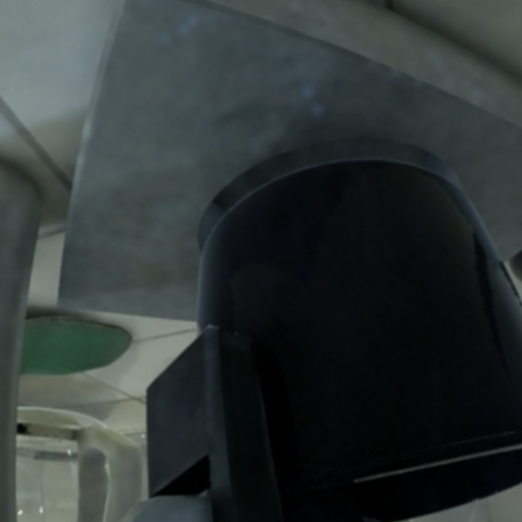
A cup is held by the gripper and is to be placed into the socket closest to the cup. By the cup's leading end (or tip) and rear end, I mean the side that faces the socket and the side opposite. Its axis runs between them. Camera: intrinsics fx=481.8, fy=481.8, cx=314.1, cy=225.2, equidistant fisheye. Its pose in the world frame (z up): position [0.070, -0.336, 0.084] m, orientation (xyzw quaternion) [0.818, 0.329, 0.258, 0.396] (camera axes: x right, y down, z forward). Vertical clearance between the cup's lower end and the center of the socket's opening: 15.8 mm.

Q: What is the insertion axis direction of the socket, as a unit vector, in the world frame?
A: [0.00, 0.00, -1.00]
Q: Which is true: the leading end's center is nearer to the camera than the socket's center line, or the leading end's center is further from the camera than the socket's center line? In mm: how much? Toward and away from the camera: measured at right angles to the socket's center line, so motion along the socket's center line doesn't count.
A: Nearer, 13 mm
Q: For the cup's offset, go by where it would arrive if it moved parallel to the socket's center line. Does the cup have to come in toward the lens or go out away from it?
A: out
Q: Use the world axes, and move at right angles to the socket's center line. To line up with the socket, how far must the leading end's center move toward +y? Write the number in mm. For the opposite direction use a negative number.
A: -7
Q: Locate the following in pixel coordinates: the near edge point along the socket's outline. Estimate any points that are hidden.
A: (313, 143)
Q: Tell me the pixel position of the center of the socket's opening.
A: (333, 234)
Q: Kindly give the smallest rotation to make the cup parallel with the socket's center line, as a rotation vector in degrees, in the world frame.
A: [4, 7, 0]
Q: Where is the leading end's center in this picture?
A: (342, 259)
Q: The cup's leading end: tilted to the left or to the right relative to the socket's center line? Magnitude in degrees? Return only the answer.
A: Right, 1°
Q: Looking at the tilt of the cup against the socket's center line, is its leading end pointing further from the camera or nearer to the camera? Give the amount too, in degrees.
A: Further, 8°
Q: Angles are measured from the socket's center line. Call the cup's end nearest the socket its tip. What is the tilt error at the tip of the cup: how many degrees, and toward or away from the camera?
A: 8° away from the camera
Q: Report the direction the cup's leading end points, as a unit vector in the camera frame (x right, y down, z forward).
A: [-0.13, -0.74, 0.66]
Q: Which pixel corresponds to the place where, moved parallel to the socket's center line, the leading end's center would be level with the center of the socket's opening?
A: (330, 209)
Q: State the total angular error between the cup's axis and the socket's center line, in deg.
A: 8°
